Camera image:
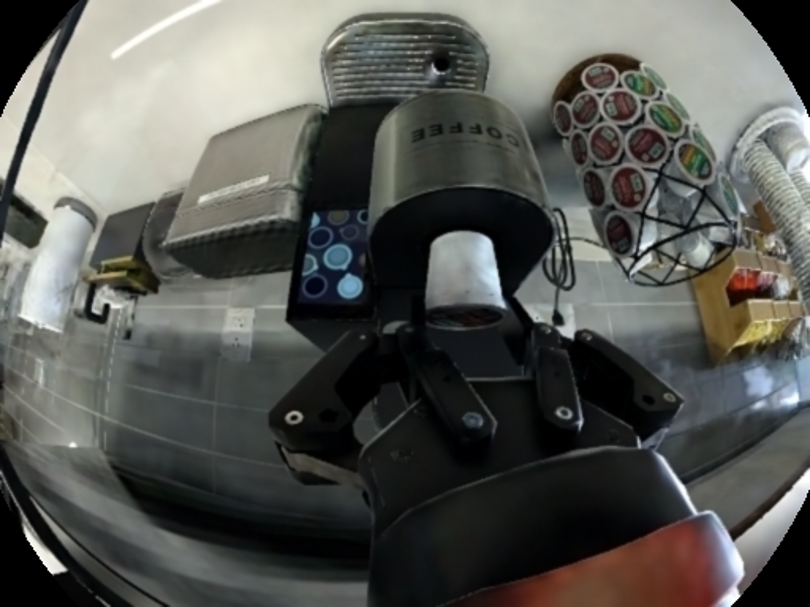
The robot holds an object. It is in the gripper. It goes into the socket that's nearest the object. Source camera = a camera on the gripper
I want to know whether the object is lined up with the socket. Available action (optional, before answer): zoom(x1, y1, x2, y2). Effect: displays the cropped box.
zoom(350, 130, 550, 330)
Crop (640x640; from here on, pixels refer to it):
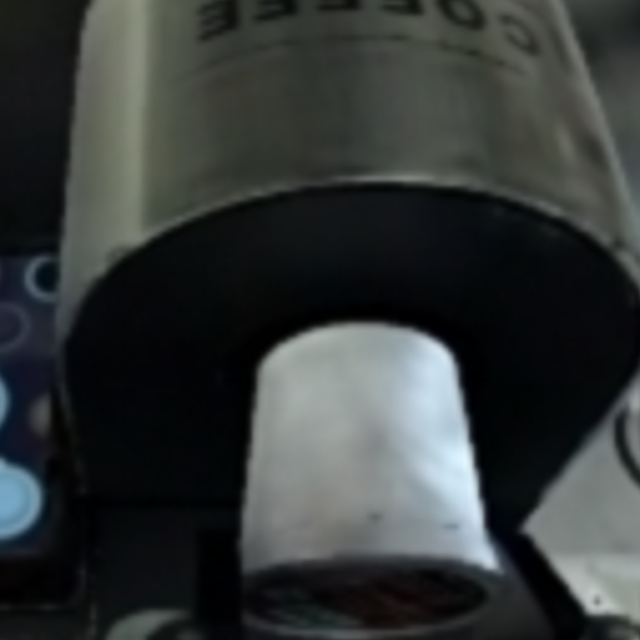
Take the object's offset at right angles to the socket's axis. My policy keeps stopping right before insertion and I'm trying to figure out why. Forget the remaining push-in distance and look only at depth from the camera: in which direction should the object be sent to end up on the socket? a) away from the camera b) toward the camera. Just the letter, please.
a
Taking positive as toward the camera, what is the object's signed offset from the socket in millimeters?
+18.4 mm
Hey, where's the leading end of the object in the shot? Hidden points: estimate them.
x=355, y=366
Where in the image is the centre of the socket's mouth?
x=354, y=379
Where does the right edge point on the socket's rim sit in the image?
x=489, y=369
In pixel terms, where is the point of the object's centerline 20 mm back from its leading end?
x=360, y=465
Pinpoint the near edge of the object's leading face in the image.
x=351, y=315
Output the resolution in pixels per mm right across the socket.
4.9
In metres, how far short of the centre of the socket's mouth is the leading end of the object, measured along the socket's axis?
0.0078 m
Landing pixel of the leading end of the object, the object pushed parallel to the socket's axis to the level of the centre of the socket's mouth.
x=352, y=331
